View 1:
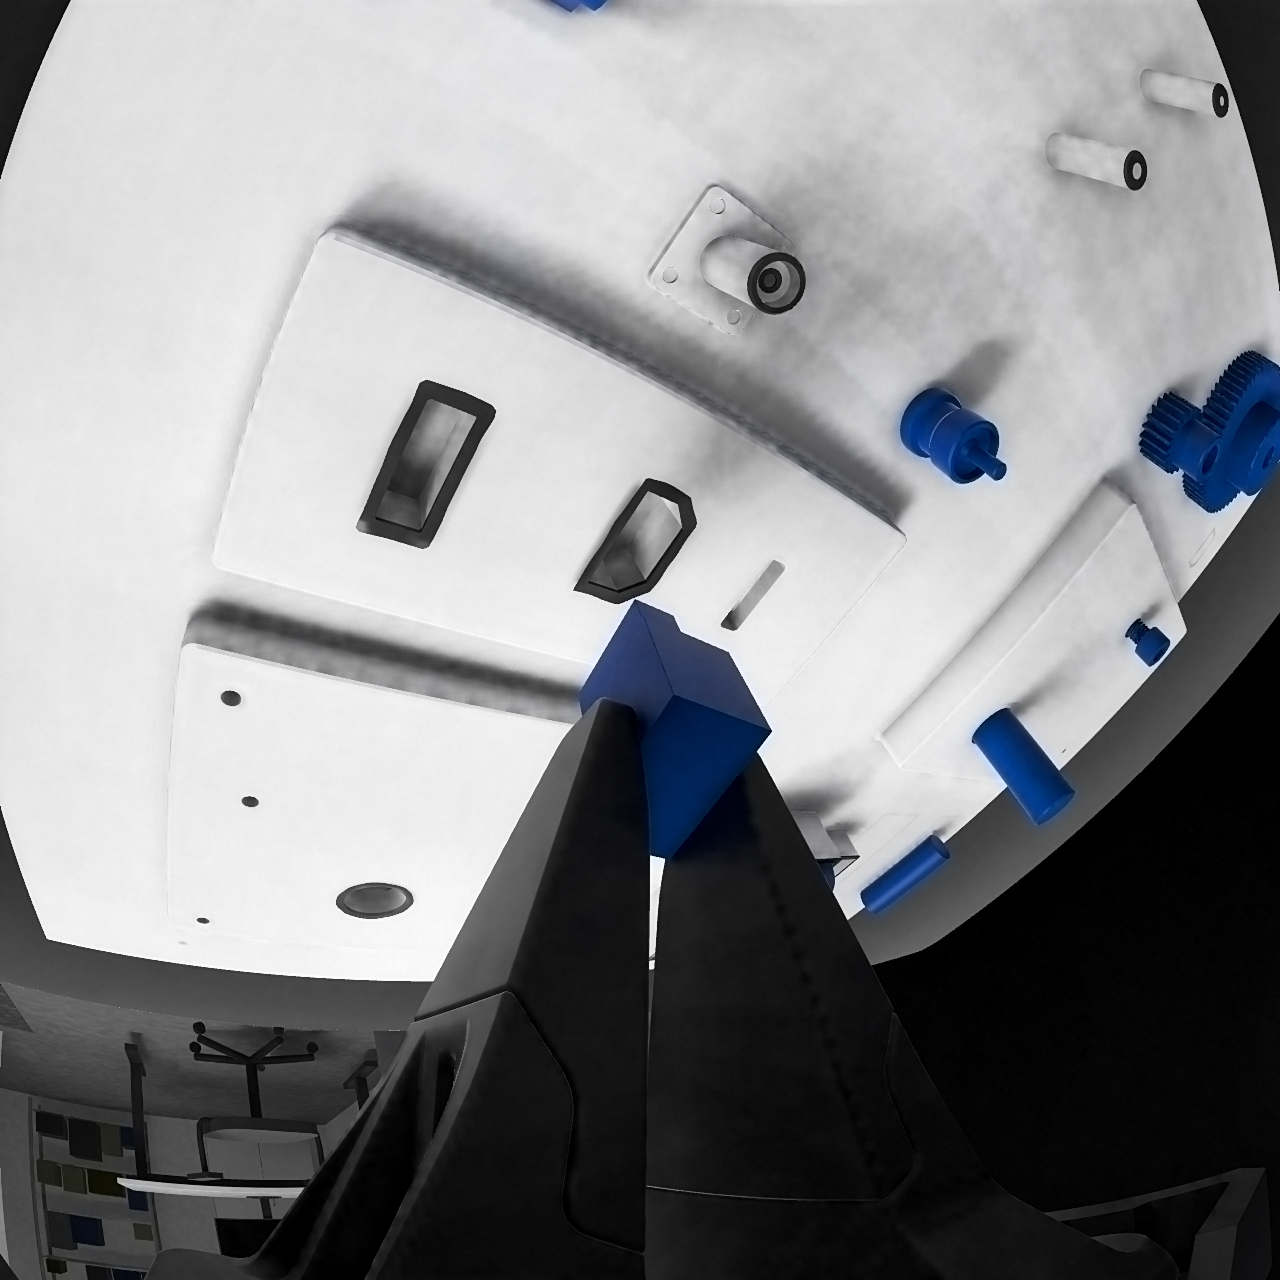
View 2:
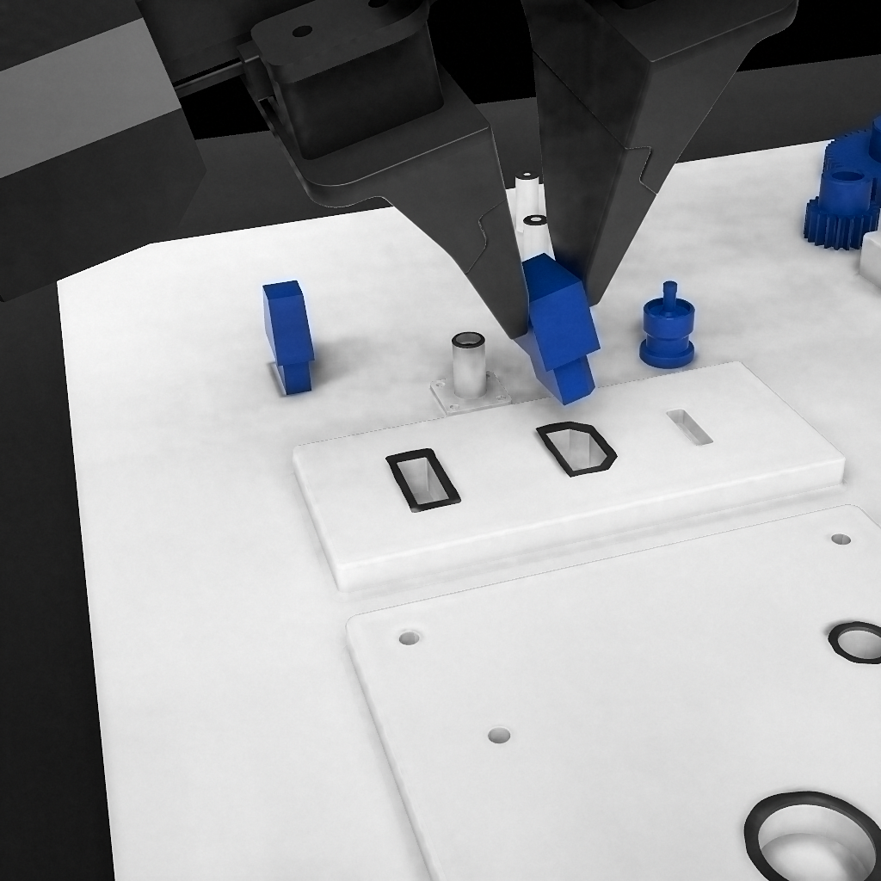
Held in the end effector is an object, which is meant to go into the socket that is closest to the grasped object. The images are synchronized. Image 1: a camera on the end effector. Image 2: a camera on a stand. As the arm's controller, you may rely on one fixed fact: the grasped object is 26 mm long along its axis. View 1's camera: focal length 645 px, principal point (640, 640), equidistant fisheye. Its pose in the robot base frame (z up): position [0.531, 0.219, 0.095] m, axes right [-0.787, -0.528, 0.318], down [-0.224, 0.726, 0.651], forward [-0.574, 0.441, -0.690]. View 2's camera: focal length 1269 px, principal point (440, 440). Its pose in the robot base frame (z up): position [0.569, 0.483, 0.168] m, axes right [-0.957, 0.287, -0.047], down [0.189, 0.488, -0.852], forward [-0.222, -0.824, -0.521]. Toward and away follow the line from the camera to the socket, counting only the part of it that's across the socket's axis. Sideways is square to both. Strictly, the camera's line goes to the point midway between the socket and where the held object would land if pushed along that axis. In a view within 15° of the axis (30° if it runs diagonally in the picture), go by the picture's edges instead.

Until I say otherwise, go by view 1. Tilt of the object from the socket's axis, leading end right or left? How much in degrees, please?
right, 3 degrees

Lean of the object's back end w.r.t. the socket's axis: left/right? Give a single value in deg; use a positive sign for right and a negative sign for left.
-3

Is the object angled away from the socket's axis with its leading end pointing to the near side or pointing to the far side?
far side

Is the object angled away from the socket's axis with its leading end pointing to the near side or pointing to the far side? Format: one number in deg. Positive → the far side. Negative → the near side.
14

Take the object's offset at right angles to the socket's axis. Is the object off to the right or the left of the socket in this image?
The left

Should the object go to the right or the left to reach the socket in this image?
The right

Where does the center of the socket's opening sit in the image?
(641, 547)

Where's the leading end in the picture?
(631, 658)

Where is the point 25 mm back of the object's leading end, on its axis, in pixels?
(670, 782)

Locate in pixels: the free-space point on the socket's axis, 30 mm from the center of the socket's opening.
(716, 676)

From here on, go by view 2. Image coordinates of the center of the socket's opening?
(578, 446)

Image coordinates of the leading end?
(567, 384)

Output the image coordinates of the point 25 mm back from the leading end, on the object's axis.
(536, 280)

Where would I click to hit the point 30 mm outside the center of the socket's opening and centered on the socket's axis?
(579, 328)

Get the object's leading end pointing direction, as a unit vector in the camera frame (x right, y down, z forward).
[0.30, 0.83, 0.47]

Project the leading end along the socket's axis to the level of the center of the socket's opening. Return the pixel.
(566, 466)

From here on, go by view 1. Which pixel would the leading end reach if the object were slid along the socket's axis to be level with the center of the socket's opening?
(590, 570)

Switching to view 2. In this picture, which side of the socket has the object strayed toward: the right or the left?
It has strayed toward the left.

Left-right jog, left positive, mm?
-2.7 mm
